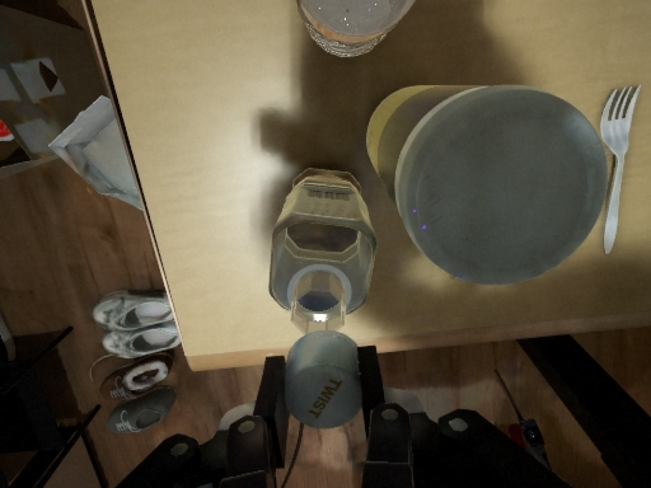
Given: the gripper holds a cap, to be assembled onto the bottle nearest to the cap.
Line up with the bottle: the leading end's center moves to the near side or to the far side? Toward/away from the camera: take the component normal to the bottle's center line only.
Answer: Near side

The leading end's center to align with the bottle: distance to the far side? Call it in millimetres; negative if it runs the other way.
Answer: -10.3

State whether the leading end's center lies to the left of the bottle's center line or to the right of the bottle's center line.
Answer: Right

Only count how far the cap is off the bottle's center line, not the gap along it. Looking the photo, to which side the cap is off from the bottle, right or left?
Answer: Right

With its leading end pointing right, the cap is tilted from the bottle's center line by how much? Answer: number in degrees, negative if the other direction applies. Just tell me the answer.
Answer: 0

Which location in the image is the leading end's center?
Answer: (324, 363)

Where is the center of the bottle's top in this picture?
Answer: (318, 313)

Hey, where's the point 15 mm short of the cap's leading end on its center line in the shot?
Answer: (324, 386)

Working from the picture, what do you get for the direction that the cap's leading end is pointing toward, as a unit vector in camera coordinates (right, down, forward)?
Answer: [0.01, -0.32, 0.95]

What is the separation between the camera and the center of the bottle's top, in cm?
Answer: 20.1 cm

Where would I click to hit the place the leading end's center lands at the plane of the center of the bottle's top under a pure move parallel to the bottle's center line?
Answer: (325, 333)
